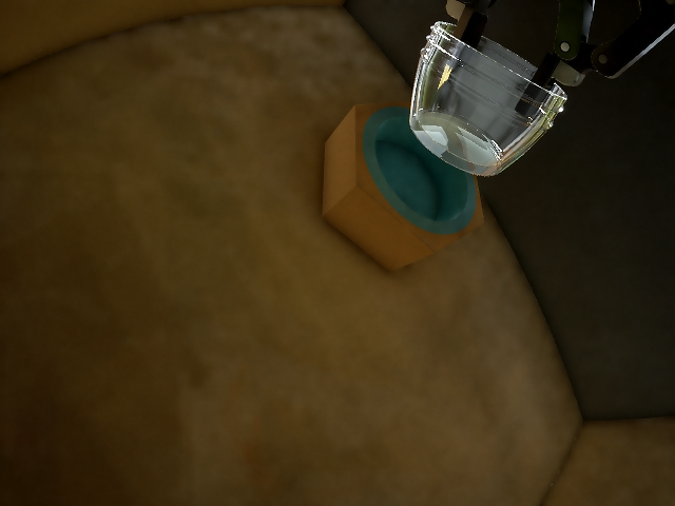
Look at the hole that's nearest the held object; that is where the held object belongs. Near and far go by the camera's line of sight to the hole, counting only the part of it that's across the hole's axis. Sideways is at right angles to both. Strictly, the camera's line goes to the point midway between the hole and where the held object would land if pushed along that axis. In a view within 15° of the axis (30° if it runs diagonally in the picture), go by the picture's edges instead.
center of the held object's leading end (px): (455,143)
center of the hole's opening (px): (425,165)
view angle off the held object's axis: 66.0 degrees
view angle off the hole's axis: 52.2 degrees
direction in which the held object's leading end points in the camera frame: [-0.26, 0.59, 0.77]
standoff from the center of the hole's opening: 29.3 mm
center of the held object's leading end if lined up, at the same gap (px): (454,144)
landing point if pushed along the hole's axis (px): (426,164)
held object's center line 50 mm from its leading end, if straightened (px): (514,99)
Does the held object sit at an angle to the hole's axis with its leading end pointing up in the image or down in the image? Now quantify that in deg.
down, 20.3 degrees
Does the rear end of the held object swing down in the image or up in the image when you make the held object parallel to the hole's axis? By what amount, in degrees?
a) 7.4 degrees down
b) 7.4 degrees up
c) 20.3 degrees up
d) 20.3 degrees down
d
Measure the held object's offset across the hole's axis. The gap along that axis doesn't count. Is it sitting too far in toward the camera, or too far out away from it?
Too far out away from it
